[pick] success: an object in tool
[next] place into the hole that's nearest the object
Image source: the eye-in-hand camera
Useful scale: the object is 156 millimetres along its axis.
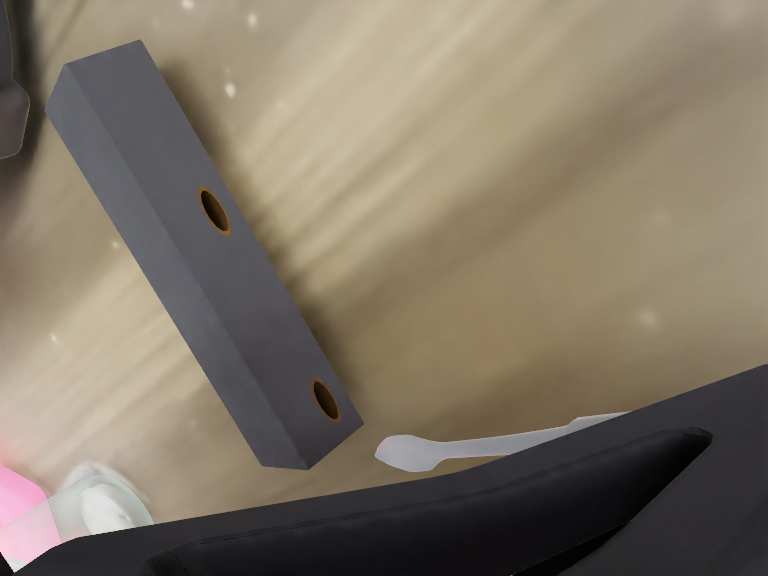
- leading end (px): [375, 456]
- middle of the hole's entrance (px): [325, 400]
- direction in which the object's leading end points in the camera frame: [-0.53, 0.24, 0.81]
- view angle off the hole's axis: 29 deg
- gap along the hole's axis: 22.9 mm
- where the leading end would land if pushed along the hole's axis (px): [316, 453]

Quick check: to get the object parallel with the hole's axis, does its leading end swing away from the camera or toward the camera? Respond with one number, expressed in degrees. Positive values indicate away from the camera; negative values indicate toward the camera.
-1

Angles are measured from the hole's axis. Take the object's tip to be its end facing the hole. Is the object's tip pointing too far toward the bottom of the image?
Yes

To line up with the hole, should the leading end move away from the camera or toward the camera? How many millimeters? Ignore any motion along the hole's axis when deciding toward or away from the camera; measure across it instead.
away, 2.2 mm

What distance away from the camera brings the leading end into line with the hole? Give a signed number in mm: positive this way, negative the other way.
2.2
